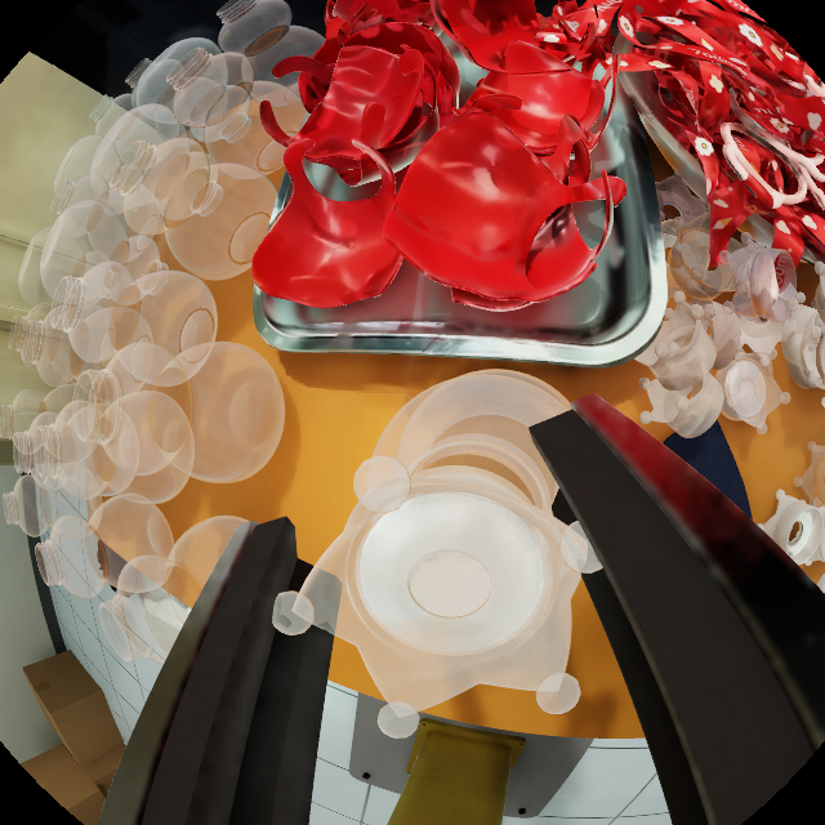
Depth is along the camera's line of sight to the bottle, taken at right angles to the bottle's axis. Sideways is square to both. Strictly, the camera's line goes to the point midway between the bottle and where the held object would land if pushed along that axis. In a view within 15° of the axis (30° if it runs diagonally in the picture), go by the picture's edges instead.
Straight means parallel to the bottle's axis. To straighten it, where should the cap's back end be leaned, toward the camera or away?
It should be leaned toward the camera.
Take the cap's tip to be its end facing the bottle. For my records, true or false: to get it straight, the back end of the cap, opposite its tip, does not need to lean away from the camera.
True
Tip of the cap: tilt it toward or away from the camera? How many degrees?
Away, 2°
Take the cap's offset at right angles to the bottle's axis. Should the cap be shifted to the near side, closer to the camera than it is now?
Yes
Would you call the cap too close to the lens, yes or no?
No
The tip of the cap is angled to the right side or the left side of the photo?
It is angled to the left side.
